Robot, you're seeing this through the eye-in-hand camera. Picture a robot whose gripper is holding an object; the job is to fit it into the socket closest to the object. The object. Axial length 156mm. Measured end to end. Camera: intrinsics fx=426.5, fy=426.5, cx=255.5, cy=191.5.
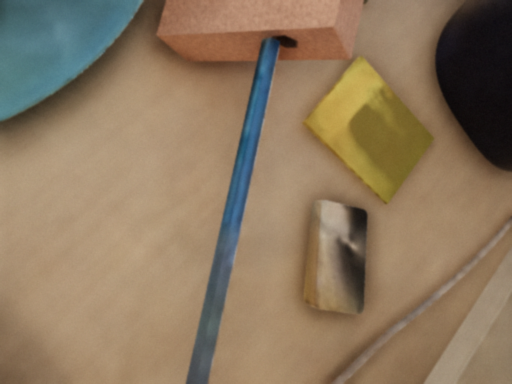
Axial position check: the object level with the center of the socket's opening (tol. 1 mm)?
Yes
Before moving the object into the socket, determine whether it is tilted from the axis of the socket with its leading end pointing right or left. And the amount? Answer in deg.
Left, 1°
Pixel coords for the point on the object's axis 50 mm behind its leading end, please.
(245, 164)
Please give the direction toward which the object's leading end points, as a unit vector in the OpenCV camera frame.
[0.20, -0.96, 0.20]
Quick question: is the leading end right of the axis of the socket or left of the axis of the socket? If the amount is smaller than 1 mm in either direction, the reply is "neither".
Left
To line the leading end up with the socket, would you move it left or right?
Right
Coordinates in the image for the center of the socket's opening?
(285, 41)
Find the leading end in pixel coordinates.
(271, 41)
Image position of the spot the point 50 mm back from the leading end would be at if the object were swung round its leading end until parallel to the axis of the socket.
(241, 165)
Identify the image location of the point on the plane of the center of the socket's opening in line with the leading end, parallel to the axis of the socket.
(272, 40)
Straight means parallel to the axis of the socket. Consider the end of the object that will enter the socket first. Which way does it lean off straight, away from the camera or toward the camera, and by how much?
Away from the camera, 4°
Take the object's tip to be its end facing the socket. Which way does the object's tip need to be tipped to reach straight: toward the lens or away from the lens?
Toward the lens, by 4°.
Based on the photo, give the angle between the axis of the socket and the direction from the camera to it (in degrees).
62°
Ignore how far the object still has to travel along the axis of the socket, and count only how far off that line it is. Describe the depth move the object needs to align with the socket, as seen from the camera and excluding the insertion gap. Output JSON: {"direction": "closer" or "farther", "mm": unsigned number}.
{"direction": "closer", "mm": 1.9}
